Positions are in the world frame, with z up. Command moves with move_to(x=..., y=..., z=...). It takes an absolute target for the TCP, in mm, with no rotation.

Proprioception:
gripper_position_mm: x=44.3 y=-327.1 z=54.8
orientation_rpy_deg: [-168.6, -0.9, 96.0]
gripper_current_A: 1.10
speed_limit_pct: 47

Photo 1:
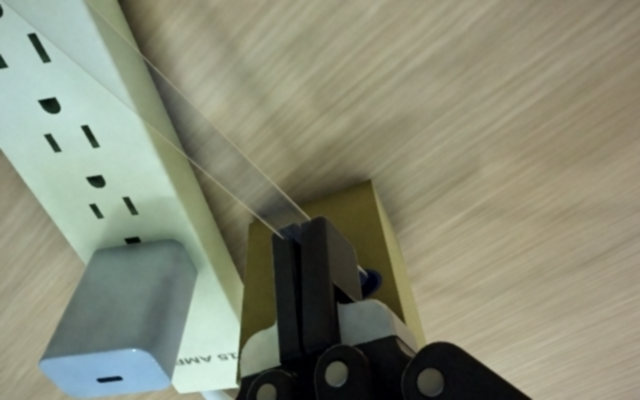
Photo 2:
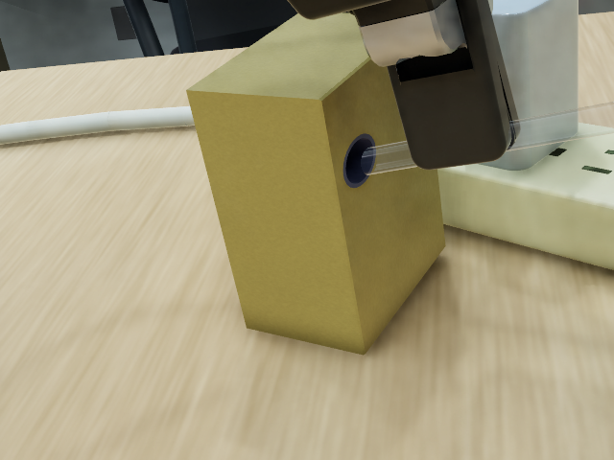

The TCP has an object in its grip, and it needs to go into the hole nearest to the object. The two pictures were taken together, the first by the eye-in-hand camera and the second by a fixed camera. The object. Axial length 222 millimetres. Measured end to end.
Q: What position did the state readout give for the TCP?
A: x=44.3 y=-327.1 z=54.8
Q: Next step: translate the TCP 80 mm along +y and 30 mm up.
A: move_to(x=44.3, y=-247.1, z=84.8)
